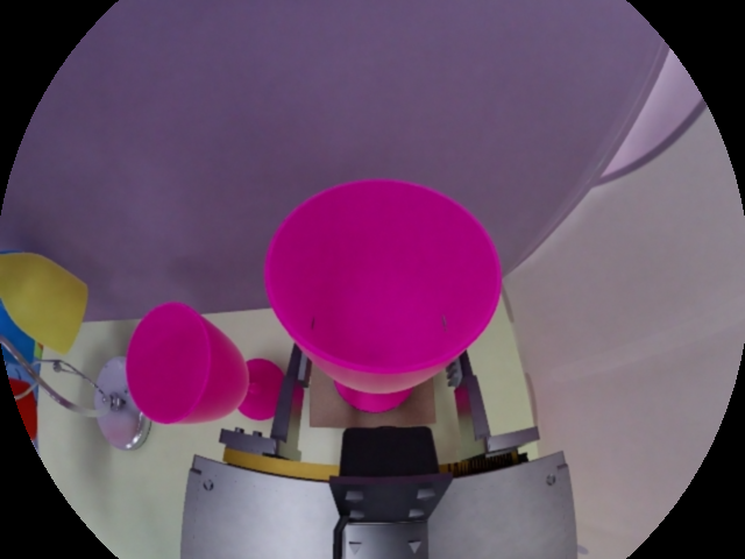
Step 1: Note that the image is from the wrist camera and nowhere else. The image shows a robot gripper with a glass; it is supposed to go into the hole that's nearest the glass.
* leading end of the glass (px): (374, 371)
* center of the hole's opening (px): (374, 371)
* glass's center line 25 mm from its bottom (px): (375, 364)
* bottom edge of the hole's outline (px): (374, 412)
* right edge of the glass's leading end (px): (416, 370)
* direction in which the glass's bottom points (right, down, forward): [-0.01, 0.55, 0.84]
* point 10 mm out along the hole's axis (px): (374, 370)
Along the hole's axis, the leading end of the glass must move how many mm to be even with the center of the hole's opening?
Hard to tell when looking along the axis: probably 0 to 14 mm. A look from the side would settle it.
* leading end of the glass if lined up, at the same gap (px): (374, 371)
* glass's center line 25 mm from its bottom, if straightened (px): (375, 366)
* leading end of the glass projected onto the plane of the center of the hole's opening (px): (374, 371)
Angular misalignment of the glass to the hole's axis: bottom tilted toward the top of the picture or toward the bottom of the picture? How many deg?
5° down
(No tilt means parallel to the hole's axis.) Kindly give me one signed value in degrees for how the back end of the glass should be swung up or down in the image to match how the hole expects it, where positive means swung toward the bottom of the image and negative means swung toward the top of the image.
+5°
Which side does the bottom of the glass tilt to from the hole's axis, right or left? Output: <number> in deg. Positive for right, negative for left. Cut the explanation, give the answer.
0
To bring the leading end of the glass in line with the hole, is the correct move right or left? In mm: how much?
0 mm
